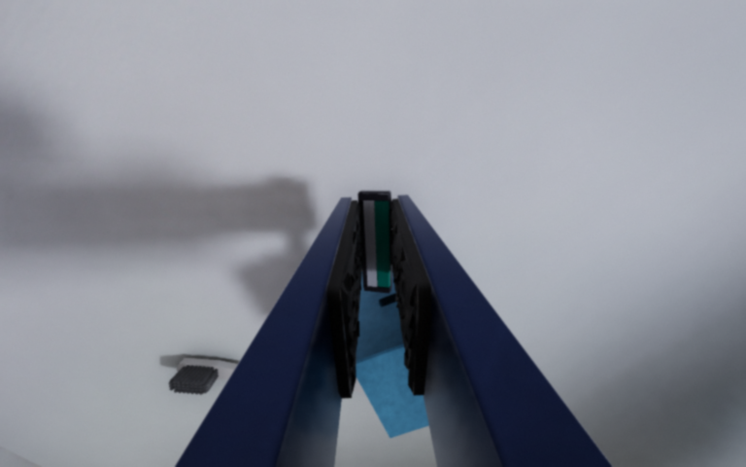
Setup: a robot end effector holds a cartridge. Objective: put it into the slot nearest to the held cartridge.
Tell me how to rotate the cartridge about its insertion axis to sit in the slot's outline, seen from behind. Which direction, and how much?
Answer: Counterclockwise, 16 degrees
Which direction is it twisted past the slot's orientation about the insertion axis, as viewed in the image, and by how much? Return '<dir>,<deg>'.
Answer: clockwise,16
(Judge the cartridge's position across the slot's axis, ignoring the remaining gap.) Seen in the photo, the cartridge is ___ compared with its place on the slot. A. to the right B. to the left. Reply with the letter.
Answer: B
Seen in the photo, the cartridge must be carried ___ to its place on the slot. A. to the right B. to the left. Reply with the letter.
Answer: A
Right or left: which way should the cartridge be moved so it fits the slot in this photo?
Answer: right
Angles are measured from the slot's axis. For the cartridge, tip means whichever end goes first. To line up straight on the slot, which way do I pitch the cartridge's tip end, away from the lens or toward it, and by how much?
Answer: Toward the lens, 8°
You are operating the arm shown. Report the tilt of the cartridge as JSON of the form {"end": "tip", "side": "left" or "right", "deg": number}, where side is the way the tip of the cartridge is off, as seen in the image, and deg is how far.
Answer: {"end": "tip", "side": "left", "deg": 19}
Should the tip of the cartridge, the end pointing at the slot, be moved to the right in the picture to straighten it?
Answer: Yes
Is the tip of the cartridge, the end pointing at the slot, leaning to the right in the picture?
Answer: No
